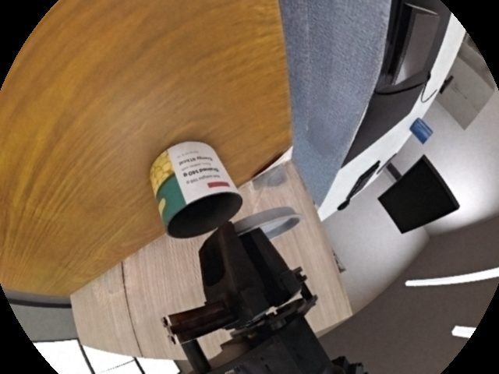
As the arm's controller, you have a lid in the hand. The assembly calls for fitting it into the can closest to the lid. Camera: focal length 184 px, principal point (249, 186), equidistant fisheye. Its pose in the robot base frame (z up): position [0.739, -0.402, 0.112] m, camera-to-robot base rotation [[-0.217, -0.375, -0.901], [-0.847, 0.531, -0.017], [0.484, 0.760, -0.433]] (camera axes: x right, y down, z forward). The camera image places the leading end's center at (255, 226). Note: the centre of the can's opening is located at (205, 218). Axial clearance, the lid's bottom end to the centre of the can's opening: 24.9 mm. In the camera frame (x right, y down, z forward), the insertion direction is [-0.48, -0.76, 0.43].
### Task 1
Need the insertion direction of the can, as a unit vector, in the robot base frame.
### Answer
[0.00, 0.00, -1.00]

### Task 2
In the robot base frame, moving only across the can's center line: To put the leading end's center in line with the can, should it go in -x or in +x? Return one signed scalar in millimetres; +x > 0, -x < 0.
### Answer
2.6

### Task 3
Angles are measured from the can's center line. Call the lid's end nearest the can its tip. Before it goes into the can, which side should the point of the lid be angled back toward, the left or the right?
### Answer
It should be angled back toward the left.

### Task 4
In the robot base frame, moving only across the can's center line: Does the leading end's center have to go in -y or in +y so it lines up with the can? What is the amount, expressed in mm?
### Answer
30.2 mm +y

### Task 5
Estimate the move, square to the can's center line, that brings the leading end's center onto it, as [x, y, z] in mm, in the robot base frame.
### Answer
[2.6, 30.2, 0.0]

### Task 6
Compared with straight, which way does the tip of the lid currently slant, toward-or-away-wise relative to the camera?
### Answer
Toward the camera

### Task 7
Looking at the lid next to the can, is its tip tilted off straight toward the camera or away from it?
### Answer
Its tip is tilted off toward the camera.
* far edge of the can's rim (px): (214, 229)
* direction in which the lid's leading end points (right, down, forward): [-0.33, -0.84, 0.43]
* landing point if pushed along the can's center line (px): (239, 199)
